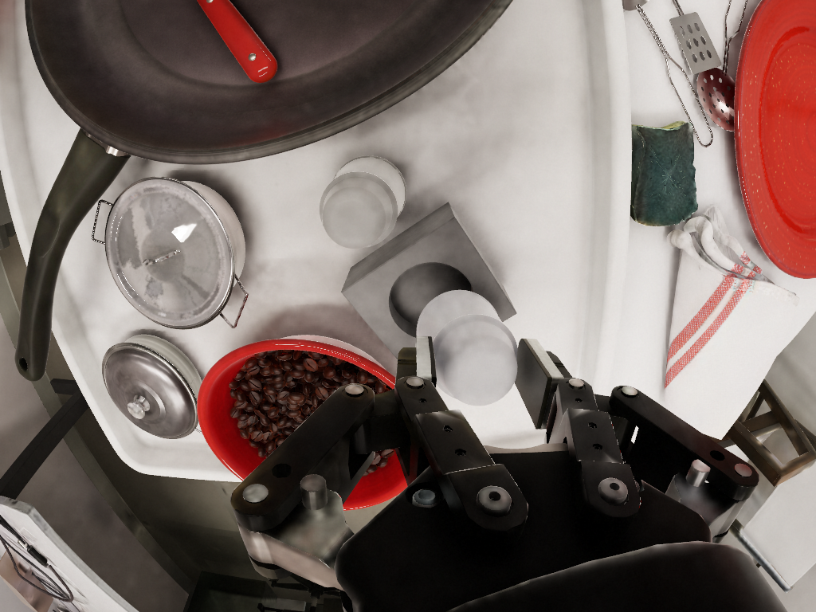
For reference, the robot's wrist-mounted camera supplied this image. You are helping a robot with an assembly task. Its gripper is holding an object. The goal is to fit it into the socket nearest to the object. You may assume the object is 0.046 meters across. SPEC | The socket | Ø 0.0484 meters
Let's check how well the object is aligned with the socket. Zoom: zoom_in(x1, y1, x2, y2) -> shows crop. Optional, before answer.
zoom_in(320, 210, 610, 500)
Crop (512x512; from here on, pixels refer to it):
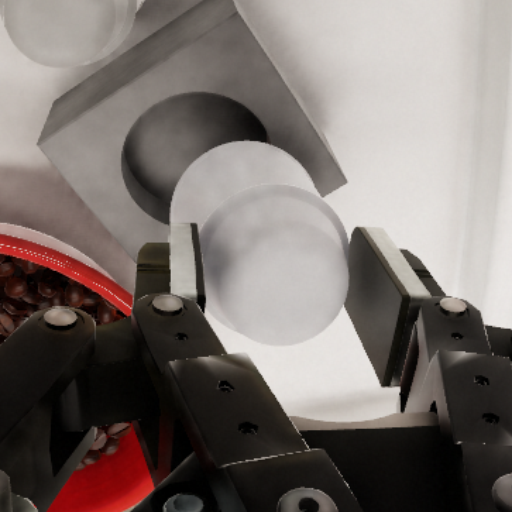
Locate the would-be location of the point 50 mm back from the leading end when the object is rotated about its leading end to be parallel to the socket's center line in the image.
(263, 313)
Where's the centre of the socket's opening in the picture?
(197, 164)
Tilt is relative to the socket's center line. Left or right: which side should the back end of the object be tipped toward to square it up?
Left
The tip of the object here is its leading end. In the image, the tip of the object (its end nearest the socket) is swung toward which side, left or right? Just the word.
left
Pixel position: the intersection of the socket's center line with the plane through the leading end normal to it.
(199, 183)
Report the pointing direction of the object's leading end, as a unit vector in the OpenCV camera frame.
[-0.01, -0.17, 0.99]
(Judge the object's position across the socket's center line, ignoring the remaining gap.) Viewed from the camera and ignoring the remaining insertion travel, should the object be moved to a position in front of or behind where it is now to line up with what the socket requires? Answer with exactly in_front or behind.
in_front
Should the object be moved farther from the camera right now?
No
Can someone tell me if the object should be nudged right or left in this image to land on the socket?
It should be nudged left.
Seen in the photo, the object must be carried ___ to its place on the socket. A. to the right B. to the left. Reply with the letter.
B
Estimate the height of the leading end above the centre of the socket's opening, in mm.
13.7 mm
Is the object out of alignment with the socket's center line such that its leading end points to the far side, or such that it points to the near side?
far side
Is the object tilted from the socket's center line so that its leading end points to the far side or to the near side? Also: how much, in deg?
far side, 15°
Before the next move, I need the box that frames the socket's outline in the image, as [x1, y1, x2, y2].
[121, 91, 273, 229]
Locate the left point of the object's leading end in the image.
(170, 227)
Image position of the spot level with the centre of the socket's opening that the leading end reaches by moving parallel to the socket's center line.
(240, 194)
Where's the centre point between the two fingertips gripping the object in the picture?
(272, 261)
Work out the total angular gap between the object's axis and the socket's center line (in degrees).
16°
